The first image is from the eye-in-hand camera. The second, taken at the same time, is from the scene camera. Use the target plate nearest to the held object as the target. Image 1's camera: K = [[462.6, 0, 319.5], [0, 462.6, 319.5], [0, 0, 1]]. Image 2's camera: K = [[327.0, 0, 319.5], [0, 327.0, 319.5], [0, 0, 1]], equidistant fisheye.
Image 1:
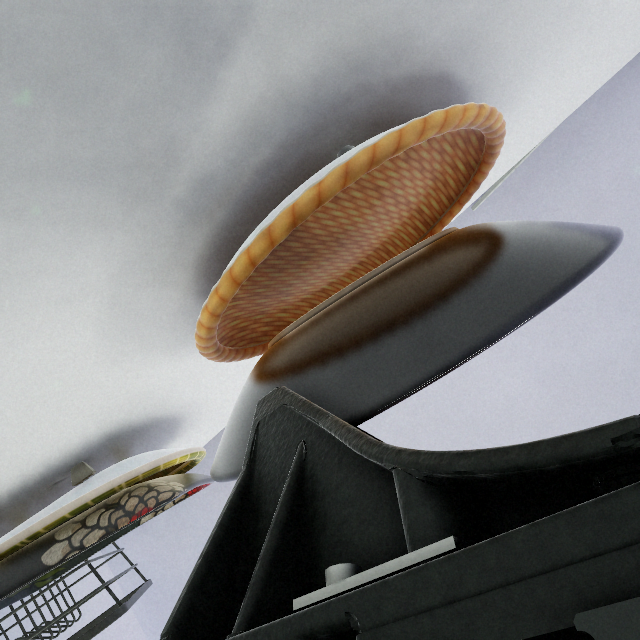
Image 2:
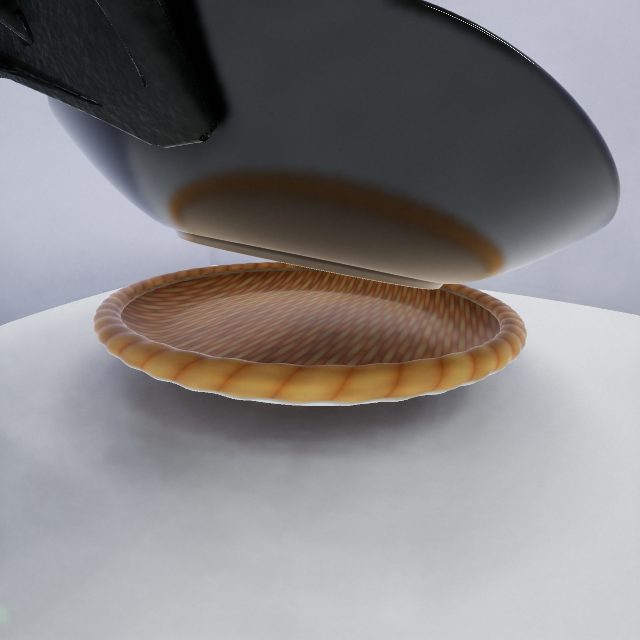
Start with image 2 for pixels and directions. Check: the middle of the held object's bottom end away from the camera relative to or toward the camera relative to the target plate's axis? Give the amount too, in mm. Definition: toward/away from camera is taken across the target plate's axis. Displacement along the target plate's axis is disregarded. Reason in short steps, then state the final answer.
Image 2: leading end at (309, 256), target plate at (312, 285)
Image 1: leading end at (359, 288), target plate at (357, 261)
Let g be the gap along the axis, d the offset away from image 2's camera, and s the offset to the right in image 2
s ≈ -1.9 mm
In image 2 it looks 11.3 mm out along the axis: 0.98 g + 0.19 d = 11.3
In image 1 it looks -7.0 mm across the axis (right is positive): 0.68 d - 0.74 s = -7.0
Solving: g = 13.9 mm, d = -12.4 mm
Answer: toward, 12.4 mm
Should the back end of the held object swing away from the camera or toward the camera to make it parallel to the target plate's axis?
toward
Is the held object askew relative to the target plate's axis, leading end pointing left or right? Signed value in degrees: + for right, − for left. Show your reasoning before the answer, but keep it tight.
Leading end at (309, 256)
30 mm back along its center line: (324, 183)
If it were straight, that would be at (312, 181)
The difference has a component of 12.6 px right
At about 2.56 px/mm, that's 12.6 / 2.56 = 4.9 mm
Its back end leans asin(4.9 / 30) = 9° that way, so its leading end points left
Answer: -9
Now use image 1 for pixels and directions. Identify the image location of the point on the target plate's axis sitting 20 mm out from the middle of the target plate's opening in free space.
(381, 292)
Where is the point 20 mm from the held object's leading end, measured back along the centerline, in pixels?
(381, 323)
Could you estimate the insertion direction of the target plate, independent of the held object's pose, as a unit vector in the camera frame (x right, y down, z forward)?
[-0.57, -0.79, 0.21]
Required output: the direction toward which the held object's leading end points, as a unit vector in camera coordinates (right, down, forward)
[-0.53, -0.85, 0.05]
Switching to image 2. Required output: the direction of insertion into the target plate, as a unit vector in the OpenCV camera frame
[-0.04, 0.96, 0.29]
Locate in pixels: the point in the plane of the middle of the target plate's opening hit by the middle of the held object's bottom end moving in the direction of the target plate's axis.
(308, 291)
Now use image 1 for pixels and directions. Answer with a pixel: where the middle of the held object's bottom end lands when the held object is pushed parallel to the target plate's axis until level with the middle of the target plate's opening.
(342, 265)
